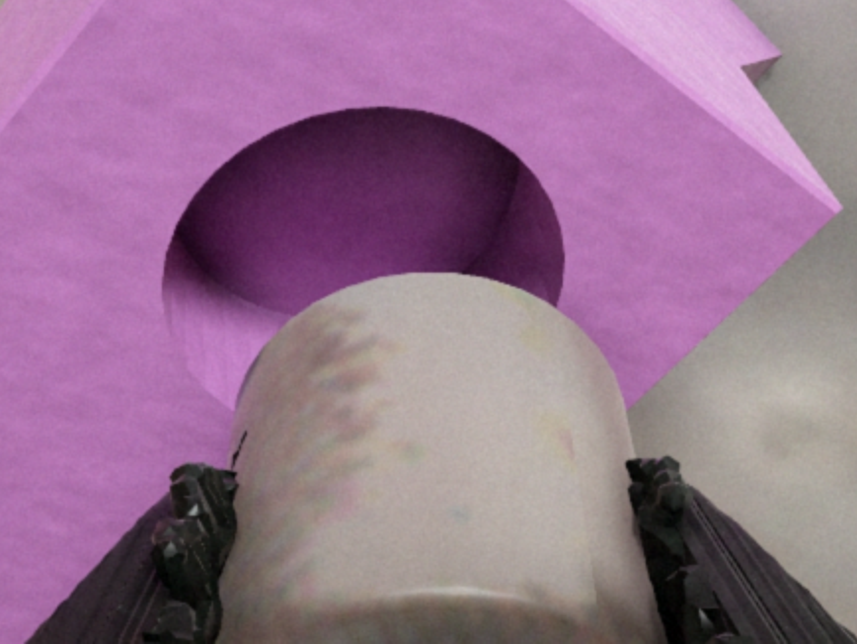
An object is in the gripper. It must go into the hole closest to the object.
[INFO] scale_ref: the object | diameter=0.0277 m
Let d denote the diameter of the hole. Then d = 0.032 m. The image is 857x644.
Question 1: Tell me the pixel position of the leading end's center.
(428, 428)

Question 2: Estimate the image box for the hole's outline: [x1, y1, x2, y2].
[162, 107, 563, 440]

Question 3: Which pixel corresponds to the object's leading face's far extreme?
(458, 569)

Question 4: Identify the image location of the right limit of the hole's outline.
(563, 241)

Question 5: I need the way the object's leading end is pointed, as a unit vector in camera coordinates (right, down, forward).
[-0.01, -0.50, 0.87]

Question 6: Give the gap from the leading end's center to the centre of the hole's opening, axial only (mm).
15.8 mm

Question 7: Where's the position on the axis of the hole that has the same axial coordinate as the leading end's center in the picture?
(393, 413)

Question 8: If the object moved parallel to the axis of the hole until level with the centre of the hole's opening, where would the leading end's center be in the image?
(398, 300)

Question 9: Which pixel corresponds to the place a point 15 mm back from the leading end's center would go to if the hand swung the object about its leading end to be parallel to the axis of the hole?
(465, 584)

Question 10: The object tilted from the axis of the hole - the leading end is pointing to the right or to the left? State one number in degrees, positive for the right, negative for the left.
+7.5

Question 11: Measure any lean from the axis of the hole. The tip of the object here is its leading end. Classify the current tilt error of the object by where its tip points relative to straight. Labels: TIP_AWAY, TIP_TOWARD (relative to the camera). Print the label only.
TIP_AWAY

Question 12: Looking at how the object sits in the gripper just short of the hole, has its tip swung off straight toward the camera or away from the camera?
Its tip has swung 1.9° away from the camera.

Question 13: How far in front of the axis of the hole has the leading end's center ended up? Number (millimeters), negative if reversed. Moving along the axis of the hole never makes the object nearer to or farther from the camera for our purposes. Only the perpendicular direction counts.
-2.1

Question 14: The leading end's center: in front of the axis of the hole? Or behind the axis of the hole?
behind

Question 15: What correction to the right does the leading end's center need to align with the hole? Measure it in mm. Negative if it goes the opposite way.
-2.2

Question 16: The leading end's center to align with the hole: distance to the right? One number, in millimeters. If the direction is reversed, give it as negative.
-2.2
